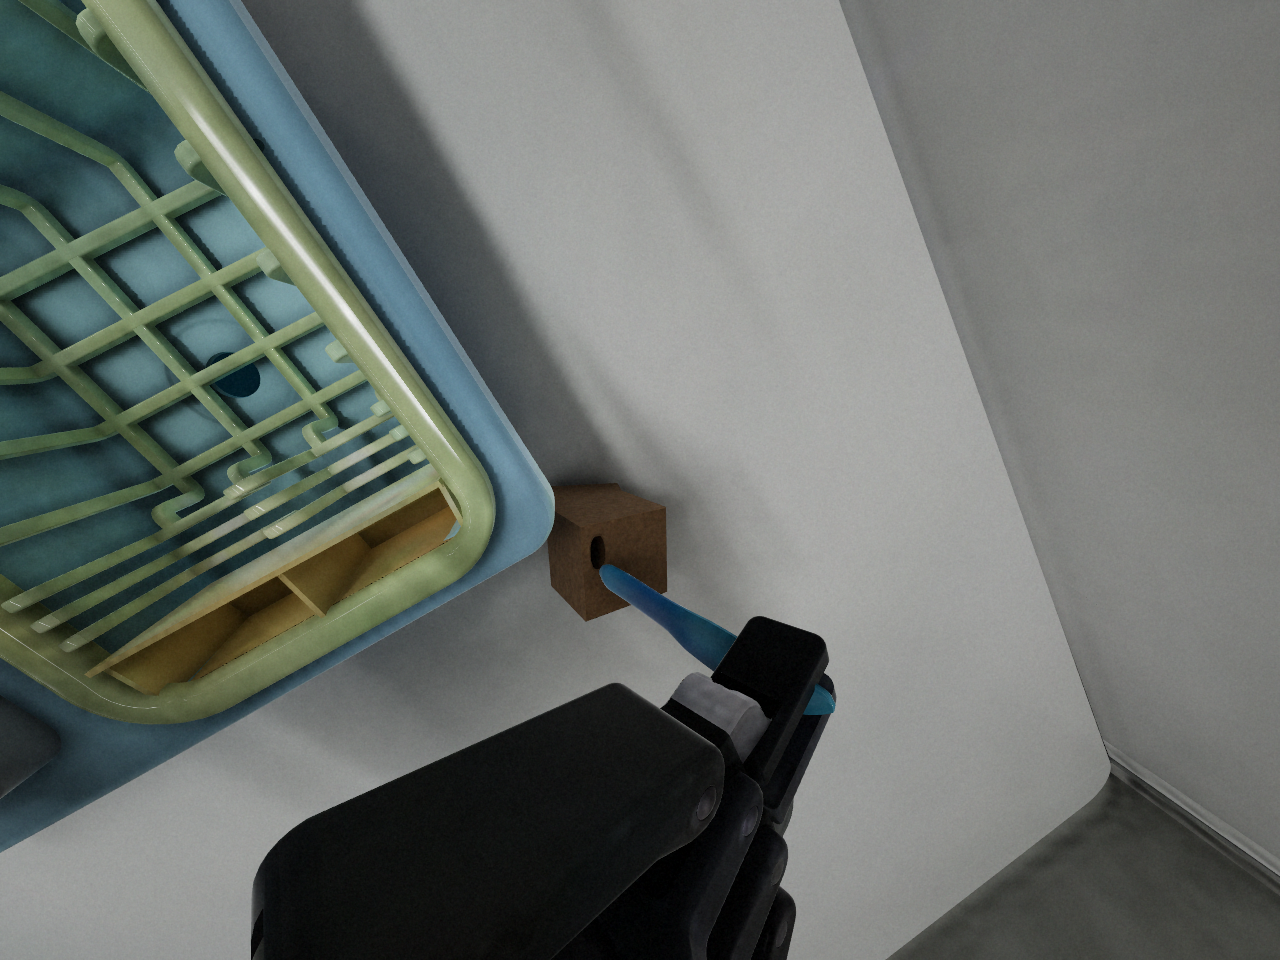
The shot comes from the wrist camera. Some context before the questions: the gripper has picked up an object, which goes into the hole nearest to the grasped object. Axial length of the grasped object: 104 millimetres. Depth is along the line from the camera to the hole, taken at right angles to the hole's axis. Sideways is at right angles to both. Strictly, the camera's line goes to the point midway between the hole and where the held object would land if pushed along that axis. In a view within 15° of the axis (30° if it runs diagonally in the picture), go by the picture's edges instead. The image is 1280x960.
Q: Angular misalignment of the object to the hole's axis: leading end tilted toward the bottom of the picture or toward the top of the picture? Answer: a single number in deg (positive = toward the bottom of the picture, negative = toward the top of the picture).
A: 3
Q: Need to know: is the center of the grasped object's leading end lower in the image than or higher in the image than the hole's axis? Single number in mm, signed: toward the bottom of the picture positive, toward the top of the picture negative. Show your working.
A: Leading end at (601, 571), hole at (597, 552)
Gap along the axis ≈ 7.0 mm
Pushed straight in, it lands at (593, 566)
Its miss has a component of 13.1 px toward the bottom of the picture
Scale that way ≈ 2.24 px/mm
Offset = 13.1 / 2.24 = 5.8 mm
So: 5.8
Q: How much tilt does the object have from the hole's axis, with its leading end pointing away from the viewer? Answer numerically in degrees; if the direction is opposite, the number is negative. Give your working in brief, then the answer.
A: Leading end at (601, 571)
50 mm back along its center line: (678, 621)
If it were straight, that would be at (670, 623)
The difference has a component of 5.7 px away from the viewer
At about 2.01 px/mm, that's 5.7 / 2.01 = 2.8 mm
Its tail end leans asin(2.8 / 50) = 3° that way, so its leading end points toward the viewer
So: -3
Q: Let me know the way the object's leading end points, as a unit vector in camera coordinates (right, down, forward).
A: [-0.61, -0.17, 0.78]
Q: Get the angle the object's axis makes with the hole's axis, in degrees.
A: 4 degrees
